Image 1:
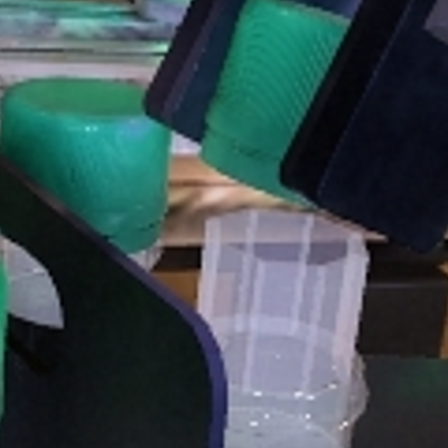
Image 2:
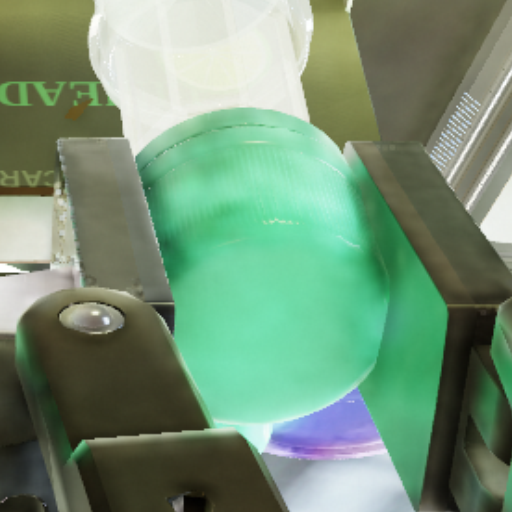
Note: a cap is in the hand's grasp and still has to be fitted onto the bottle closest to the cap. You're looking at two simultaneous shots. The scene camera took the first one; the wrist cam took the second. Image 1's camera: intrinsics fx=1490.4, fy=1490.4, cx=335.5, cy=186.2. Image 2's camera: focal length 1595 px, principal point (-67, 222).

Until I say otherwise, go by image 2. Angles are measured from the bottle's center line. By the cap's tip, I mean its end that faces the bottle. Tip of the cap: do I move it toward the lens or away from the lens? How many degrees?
Toward the lens, 12°

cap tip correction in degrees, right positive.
2
